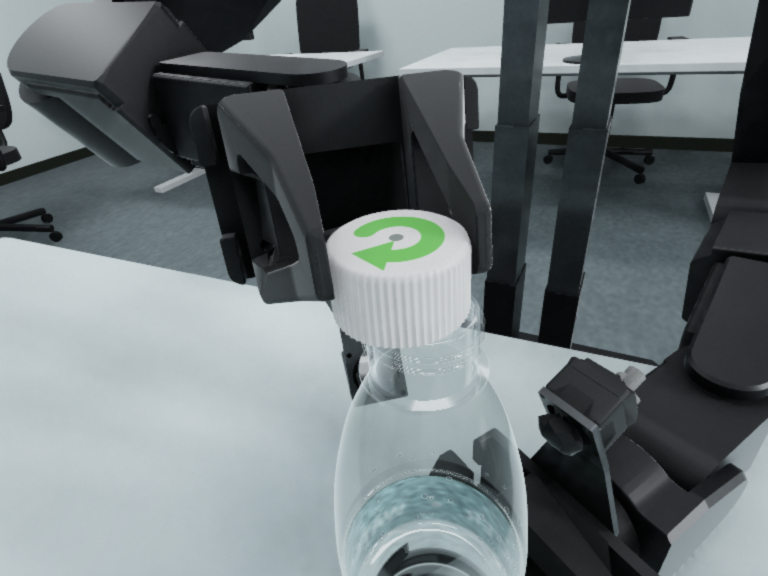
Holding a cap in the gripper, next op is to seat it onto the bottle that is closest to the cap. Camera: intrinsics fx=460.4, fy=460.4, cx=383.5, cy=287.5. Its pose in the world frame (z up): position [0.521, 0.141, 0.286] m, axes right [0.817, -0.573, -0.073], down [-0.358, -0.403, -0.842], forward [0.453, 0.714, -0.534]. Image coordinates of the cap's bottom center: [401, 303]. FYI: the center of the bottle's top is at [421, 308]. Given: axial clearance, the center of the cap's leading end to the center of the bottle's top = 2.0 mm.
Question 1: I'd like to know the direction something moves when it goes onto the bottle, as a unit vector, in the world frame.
[0.00, 0.00, -1.00]
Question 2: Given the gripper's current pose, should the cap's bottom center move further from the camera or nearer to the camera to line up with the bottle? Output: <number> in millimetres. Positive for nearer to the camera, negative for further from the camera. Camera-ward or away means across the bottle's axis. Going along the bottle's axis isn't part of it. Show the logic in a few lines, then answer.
Bottom at [401, 303], bottle at [421, 308]
Gap along the axis ≈ 2.0 mm
Pushed straight on, it lands at [401, 310]
Its miss has a component of 0.6 px nearer to the camera
Scale that way ≈ 2.48 px/mm
Offset = 0.6 / 2.48 = 0.2 mm
So: -0.2
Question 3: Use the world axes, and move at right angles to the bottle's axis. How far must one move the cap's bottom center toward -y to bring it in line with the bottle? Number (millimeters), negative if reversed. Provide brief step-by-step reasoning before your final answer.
Move to the right ≈ 4.6 mm, along [0.81, -0.59, 0.00]
Move further from the camera ≈ 0.2 mm, along [0.59, 0.81, 0.00]
y: 4.6 × -0.59 + 0.2 × 0.81 = -2.6 mm
So: 2.6
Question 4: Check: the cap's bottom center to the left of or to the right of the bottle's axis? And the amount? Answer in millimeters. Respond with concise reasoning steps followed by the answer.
Bottom at [401, 303], bottle at [421, 308]
Gap along the axis ≈ 2.0 mm
Pushed straight on, it lands at [401, 310]
Its miss has a component of 19.8 px to the left
Scale that way ≈ 4.31 px/mm
Offset = 19.8 / 4.31 = 4.6 mm
So: left, 4.6 mm
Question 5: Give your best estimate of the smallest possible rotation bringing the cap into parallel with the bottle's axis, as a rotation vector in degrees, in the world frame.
[-1, 1, 0]
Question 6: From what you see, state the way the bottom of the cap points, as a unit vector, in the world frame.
[0.02, 0.01, -1.00]
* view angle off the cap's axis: 54 deg
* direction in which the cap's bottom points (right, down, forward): [0.08, 0.83, 0.55]
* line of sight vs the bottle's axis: 55 deg
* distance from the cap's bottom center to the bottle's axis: 4.6 mm
